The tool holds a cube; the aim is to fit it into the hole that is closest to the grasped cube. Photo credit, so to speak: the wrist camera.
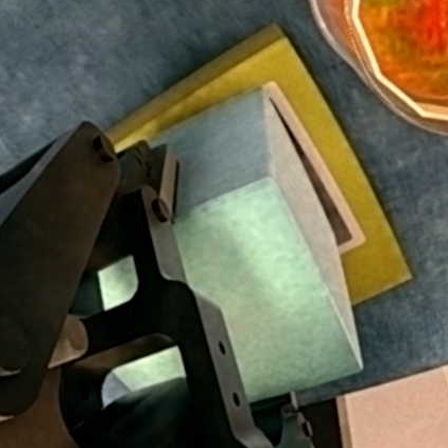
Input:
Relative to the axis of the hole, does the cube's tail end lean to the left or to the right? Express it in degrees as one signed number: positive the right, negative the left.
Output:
-0.7
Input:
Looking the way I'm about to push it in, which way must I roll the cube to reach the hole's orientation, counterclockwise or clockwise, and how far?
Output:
Counterclockwise, 5.4°.
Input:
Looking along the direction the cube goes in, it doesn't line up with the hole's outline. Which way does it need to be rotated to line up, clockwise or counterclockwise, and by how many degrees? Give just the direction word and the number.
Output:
counterclockwise 5.4
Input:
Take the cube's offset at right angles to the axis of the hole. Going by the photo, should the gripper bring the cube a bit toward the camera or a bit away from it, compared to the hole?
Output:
A bit away from the camera, 7.5 mm.
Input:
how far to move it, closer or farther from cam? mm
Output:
farther, 7.5 mm
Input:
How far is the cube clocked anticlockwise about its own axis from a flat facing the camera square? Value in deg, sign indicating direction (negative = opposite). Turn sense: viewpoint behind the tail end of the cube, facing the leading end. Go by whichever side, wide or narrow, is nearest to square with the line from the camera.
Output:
31.7
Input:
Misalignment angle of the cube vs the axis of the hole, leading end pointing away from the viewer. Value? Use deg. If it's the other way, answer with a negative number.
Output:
-0.4
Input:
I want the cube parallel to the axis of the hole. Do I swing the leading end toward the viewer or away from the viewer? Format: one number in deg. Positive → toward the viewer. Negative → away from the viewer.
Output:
-0.4
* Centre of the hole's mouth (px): [235, 215]
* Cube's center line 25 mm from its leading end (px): [215, 237]
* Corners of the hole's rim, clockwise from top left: [109, 191], [268, 93], [354, 238], [209, 306]
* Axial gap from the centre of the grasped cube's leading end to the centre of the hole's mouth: 1.6 mm
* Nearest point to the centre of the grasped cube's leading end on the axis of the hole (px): [235, 217]
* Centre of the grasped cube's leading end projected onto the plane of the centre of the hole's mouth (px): [218, 198]
